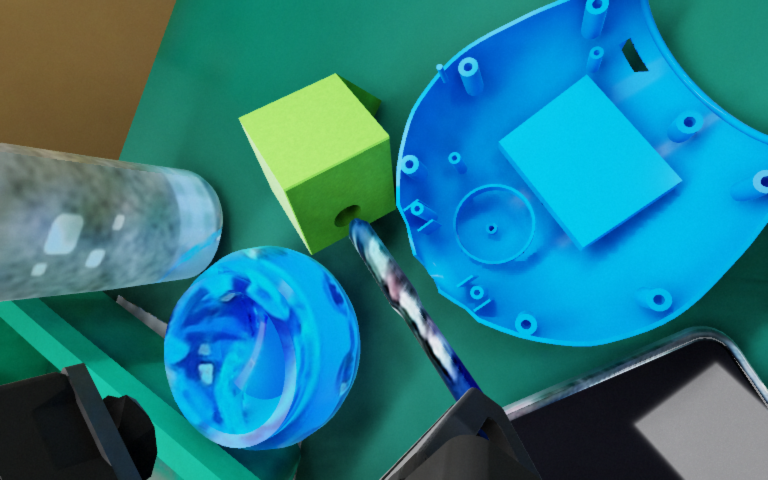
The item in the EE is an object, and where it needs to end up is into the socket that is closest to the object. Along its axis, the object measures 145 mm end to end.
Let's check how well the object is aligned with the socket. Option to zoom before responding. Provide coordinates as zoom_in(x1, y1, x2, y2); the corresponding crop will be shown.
zoom_in(290, 180, 410, 300)
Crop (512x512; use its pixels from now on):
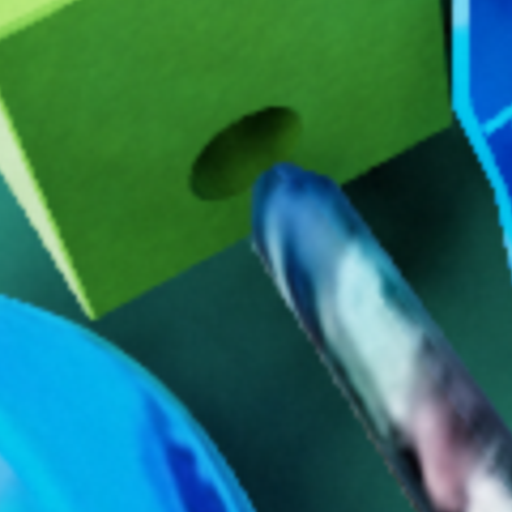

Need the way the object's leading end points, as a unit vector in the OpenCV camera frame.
[-0.47, -0.68, 0.56]

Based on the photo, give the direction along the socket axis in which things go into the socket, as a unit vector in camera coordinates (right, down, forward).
[-0.52, -0.72, 0.47]

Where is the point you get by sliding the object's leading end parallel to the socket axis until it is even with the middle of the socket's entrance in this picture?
[261, 165]

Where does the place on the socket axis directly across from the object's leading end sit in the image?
[256, 170]

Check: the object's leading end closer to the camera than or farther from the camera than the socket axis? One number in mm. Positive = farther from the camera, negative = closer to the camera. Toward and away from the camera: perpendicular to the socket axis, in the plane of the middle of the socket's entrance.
3.8

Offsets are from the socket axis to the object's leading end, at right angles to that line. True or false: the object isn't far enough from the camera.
False

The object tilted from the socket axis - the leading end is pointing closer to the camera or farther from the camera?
farther

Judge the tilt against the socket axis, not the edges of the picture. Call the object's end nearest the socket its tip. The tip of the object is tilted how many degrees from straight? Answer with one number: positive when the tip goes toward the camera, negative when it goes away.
-5.9°

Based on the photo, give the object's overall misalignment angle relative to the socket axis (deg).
6.0
